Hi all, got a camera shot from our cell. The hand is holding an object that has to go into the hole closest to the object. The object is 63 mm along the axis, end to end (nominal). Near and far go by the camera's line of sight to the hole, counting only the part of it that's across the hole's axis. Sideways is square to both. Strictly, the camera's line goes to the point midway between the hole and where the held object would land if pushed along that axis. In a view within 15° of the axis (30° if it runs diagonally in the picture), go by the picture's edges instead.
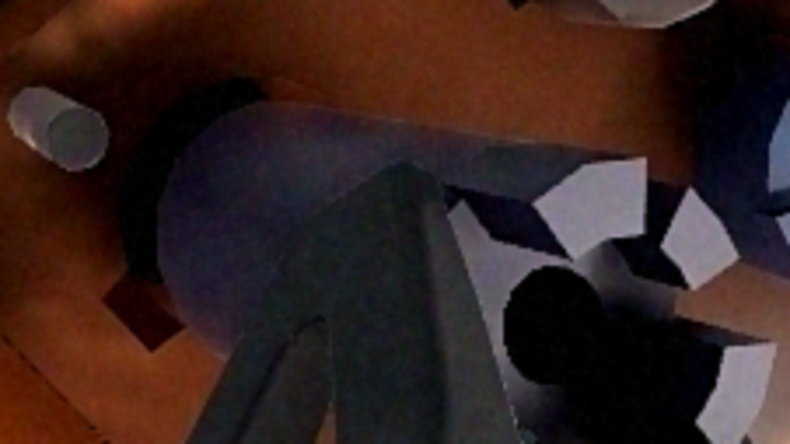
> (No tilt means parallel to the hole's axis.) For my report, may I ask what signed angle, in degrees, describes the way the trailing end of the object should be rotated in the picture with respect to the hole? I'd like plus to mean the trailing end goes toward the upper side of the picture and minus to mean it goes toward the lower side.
-5.4°

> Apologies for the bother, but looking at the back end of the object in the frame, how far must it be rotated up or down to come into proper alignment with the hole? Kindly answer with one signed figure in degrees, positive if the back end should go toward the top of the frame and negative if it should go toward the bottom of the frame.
-5.4°

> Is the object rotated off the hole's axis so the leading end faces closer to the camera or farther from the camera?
Closer

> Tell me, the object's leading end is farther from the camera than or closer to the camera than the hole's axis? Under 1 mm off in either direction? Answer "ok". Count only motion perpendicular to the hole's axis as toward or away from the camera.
Farther

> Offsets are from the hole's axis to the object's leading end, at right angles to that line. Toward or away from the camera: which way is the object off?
Away from the camera
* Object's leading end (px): (274, 233)
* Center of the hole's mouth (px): (238, 222)
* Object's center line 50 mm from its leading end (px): (538, 316)
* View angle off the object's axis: 27.2°
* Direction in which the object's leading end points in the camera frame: [-0.49, -0.14, 0.86]
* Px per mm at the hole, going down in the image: 9.2
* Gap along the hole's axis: 5.2 mm
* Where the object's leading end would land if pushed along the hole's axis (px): (261, 226)
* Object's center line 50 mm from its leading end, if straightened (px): (440, 325)
